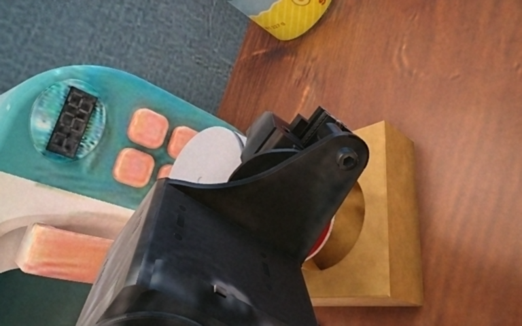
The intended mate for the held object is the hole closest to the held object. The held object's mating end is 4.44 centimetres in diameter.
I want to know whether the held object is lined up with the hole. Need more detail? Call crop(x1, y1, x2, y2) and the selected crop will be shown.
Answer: crop(140, 36, 430, 326)
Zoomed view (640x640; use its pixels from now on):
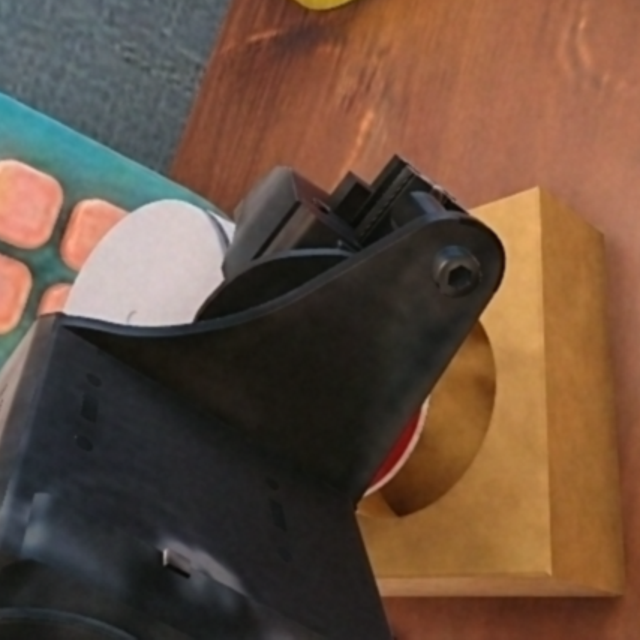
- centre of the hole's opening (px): (394, 398)
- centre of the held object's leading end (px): (345, 399)
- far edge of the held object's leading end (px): (278, 372)
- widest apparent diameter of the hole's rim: 237 px
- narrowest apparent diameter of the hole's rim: 177 px
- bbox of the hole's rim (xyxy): [309, 287, 496, 518]
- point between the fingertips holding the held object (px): (208, 331)
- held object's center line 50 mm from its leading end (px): (174, 335)
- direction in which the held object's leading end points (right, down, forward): [0.67, 0.32, 0.67]
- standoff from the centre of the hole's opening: 4.4 mm
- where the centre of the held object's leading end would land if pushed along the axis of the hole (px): (359, 405)
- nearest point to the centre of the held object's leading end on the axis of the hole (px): (381, 392)
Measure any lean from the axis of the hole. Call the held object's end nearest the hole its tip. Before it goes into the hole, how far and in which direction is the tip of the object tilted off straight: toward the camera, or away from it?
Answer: 4.7° away from the camera
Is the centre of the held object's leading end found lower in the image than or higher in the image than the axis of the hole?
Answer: lower
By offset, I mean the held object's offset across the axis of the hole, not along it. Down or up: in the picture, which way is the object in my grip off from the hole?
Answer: down
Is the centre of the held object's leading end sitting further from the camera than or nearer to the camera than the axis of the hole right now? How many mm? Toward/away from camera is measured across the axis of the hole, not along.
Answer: further, 8.9 mm
